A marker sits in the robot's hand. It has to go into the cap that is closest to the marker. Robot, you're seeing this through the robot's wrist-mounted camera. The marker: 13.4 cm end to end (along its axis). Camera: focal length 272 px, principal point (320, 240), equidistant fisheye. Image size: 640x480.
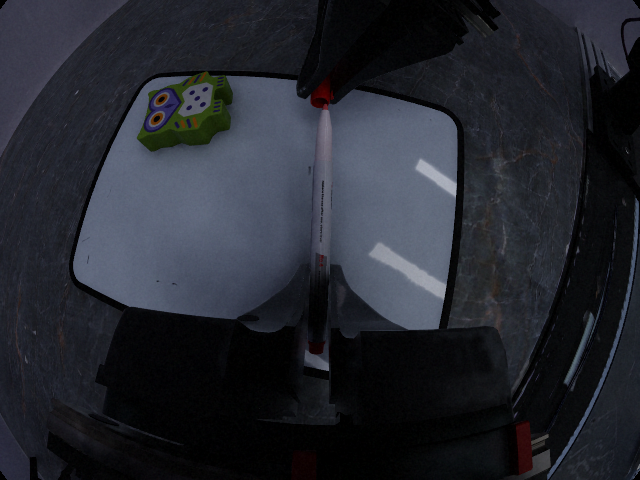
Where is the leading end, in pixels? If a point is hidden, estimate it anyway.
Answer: (325, 104)
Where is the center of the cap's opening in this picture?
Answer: (319, 102)
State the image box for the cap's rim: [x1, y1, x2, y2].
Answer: [311, 97, 328, 107]
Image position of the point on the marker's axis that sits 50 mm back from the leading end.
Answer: (322, 196)
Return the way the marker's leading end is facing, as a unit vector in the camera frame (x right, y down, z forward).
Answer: [0.04, -1.00, -0.08]
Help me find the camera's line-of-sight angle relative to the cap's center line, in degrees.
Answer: 51.0°
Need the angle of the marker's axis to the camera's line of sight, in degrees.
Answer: 65.6°
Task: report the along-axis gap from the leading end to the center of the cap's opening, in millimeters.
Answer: 4 mm
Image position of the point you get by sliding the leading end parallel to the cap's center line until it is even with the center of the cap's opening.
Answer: (325, 98)
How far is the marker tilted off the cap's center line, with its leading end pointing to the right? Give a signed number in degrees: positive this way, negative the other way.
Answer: +0.1
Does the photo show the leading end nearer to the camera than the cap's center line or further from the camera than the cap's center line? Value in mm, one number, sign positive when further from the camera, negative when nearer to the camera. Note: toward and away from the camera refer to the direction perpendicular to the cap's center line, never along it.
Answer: -4
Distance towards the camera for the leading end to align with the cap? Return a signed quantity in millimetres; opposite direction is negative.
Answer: -4
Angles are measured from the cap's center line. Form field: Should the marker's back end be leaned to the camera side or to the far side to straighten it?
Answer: The back end should be leaned 14.4° to the camera side.
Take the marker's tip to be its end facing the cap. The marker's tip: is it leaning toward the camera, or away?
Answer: toward
